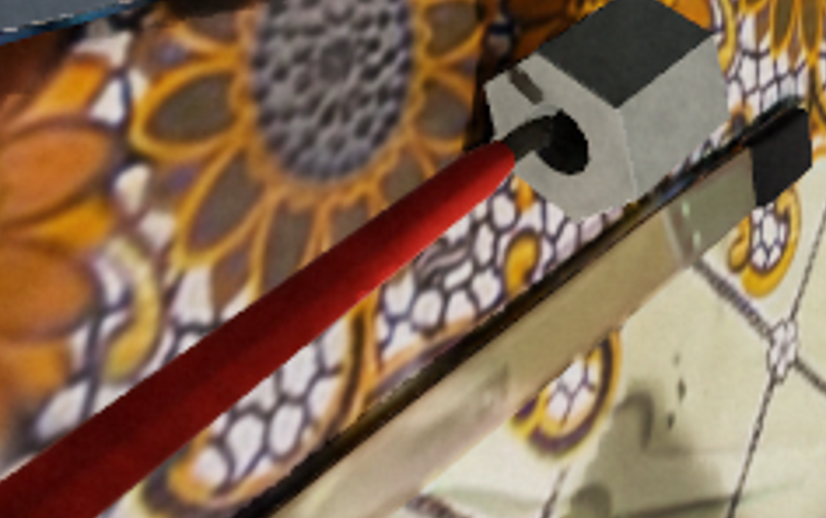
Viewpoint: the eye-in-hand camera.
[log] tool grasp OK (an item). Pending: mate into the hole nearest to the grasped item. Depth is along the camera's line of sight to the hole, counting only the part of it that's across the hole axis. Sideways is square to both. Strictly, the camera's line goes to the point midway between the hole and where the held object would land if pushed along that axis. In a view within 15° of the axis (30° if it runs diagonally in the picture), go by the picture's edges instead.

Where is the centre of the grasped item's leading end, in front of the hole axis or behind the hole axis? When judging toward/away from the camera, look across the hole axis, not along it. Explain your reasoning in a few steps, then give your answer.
Leading end at (551, 118), hole at (555, 139)
Gap along the axis ≈ 0.3 mm
Pushed straight in, it lands at (553, 117)
Its miss has a component of 10.8 px toward the viewer
Scale that way ≈ 4.47 px/mm
Offset = 10.8 / 4.47 = 2.4 mm
Answer: in front
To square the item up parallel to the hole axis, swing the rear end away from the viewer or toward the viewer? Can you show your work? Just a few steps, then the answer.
If it were straight, the item would be seen about 48° from end-on
It's seen about 39° from end-on
Its rear end leans 48 - 39 = 9° toward the viewer, so its leading end points away from the viewer
Answer: away
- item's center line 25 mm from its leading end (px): (454, 187)
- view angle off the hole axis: 49 degrees
